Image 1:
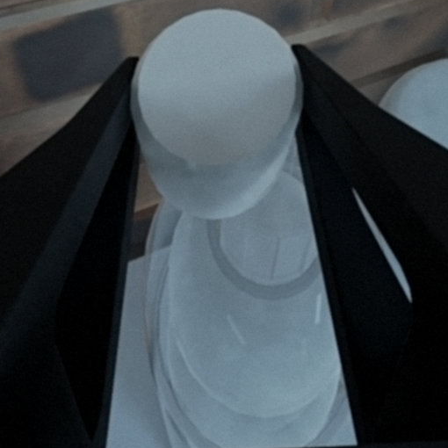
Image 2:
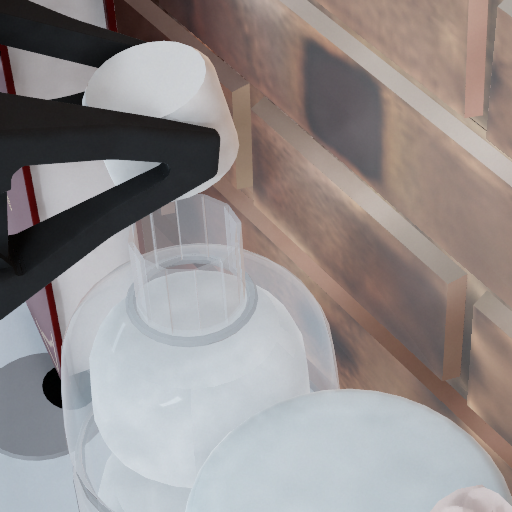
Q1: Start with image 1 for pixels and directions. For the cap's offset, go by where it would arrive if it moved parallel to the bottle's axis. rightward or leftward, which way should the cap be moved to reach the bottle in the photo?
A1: rightward
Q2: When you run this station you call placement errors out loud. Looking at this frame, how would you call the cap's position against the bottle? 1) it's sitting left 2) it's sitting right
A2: 1
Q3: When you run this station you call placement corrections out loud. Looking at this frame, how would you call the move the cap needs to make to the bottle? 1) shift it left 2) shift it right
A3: 2
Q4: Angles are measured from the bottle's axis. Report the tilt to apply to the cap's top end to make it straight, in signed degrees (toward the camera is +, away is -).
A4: -12°
